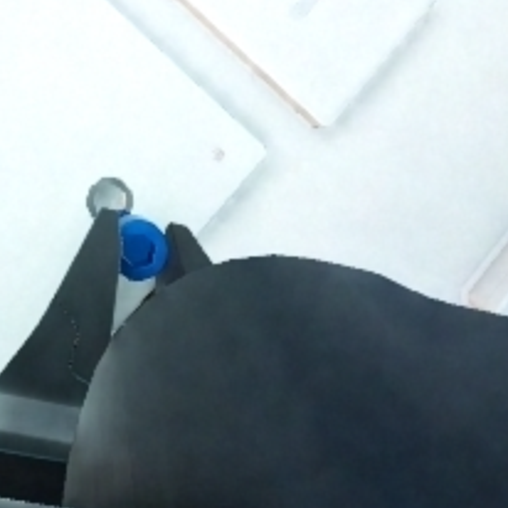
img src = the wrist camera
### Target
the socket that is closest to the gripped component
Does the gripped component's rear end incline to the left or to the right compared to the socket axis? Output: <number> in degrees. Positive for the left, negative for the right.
-3
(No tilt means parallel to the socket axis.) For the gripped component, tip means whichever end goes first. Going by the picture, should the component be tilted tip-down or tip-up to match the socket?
tip-up
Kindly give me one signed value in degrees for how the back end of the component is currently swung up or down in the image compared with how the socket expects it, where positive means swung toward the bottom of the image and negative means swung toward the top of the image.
-3°
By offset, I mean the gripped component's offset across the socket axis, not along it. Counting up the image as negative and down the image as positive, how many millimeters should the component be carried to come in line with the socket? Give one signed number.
-5.4 mm
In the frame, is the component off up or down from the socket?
down
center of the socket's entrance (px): (109, 201)
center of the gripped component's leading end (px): (120, 226)
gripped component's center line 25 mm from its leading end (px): (137, 245)
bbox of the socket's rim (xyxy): [93, 184, 126, 218]
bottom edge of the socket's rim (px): (109, 218)
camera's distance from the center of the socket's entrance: 17.2 cm
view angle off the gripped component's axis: 13°
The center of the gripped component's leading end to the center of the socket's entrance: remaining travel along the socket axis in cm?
Unclear when looking along the axis: probably 0.00 to 1.00 cm. A look from the side would settle it.
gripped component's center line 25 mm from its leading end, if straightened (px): (132, 252)
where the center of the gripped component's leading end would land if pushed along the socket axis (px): (119, 222)
